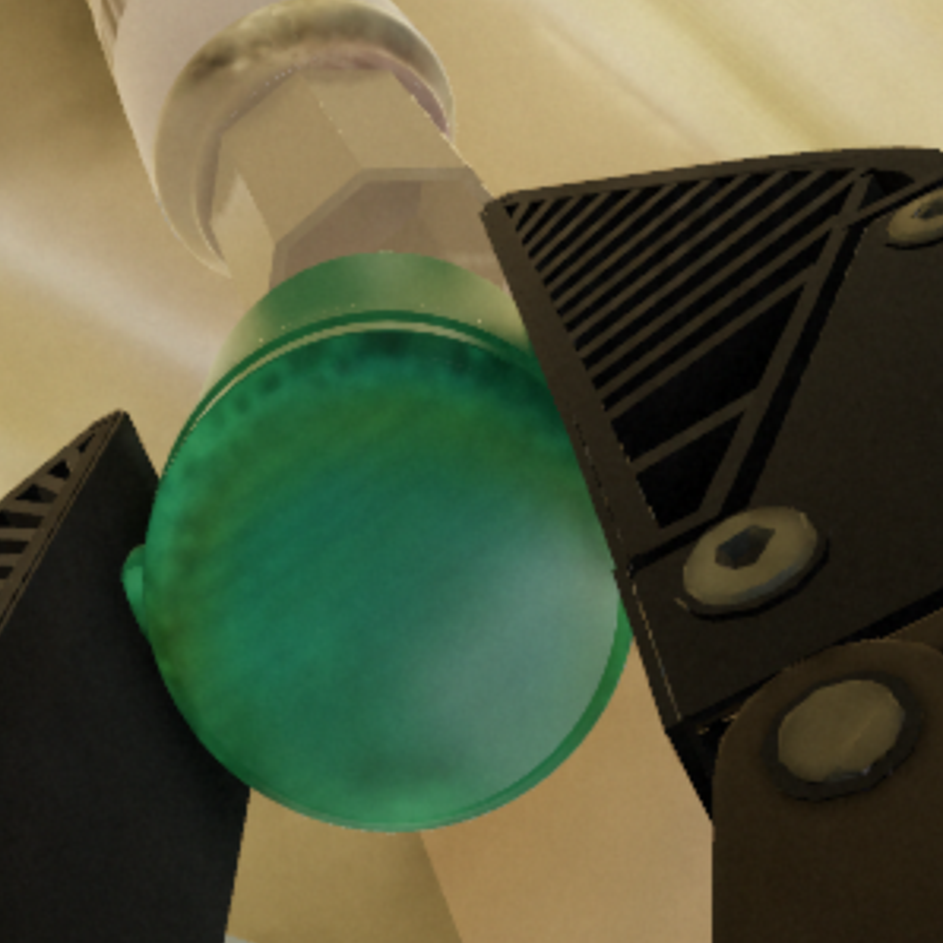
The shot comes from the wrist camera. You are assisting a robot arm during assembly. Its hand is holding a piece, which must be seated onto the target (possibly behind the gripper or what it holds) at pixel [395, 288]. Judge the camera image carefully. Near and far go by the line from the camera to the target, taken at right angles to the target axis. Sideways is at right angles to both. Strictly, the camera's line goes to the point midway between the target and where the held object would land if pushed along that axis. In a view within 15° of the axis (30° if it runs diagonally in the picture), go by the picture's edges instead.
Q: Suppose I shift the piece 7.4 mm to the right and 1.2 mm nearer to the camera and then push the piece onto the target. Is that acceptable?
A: Not yet. Swing the piece's rear end 8 deg to the right and 25 deg further from the camera, pivoting on its leading end. Then make that move, and push it straight on.
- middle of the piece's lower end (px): (386, 441)
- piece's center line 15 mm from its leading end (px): (387, 516)
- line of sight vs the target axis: 39 deg
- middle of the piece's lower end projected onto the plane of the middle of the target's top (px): (334, 337)
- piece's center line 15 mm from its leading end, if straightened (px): (450, 569)
